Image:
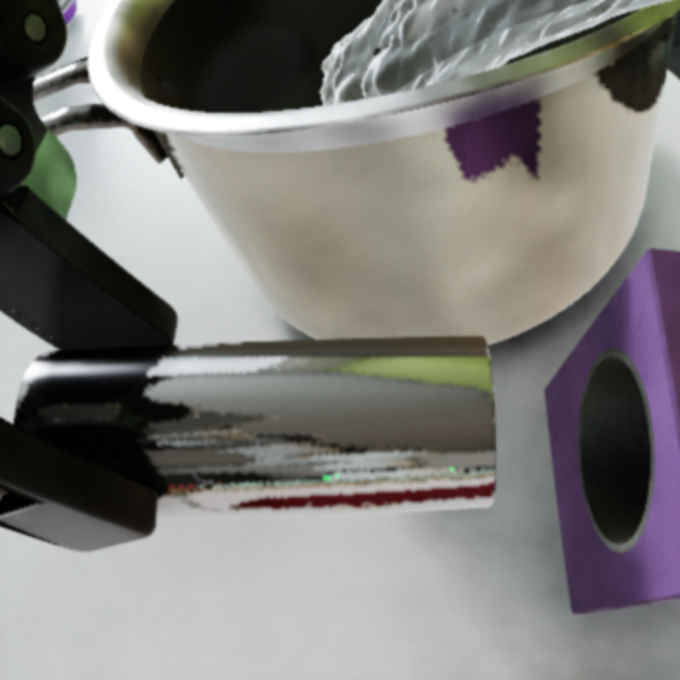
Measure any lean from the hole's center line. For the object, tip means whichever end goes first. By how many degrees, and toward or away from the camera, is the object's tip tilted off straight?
5 degrees, toward the camera.

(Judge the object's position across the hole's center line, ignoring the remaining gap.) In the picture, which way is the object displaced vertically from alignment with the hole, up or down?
Up

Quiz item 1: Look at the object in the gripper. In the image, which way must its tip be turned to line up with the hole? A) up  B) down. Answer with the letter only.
B

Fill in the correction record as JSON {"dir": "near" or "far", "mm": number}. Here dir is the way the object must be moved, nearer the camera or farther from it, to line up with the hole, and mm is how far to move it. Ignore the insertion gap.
{"dir": "near", "mm": 2.9}

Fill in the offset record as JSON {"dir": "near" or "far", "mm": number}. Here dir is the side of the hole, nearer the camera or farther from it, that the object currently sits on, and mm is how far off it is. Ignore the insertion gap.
{"dir": "far", "mm": 2.9}
